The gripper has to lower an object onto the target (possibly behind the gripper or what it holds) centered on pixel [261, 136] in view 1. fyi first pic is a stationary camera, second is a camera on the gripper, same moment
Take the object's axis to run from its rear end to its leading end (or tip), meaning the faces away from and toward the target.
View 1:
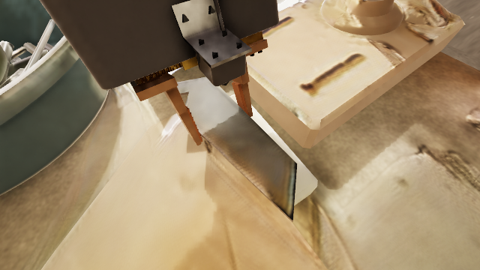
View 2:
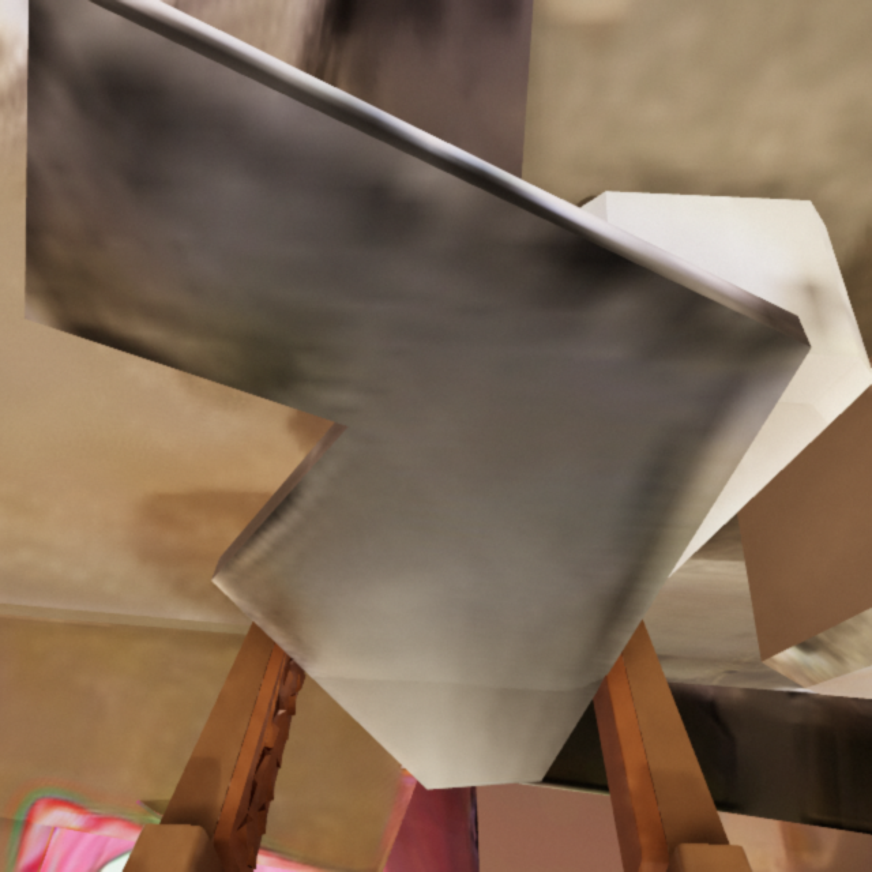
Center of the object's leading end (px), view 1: (223, 128)
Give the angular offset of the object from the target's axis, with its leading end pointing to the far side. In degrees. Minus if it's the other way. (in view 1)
-8
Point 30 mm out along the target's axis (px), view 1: (261, 119)
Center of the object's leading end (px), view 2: (433, 673)
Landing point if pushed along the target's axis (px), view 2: (445, 533)
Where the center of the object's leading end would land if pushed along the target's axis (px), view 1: (226, 141)
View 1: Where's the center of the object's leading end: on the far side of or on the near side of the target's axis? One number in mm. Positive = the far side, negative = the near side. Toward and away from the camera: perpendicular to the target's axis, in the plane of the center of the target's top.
-2.7
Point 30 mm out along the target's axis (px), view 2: (609, 729)
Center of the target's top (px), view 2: (603, 572)
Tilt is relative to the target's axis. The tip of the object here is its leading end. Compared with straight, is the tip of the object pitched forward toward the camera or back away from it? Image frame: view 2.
The tip is pitched back away from the camera.
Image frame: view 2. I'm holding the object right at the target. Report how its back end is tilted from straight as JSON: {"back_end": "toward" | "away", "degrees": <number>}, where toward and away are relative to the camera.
{"back_end": "toward", "degrees": 9}
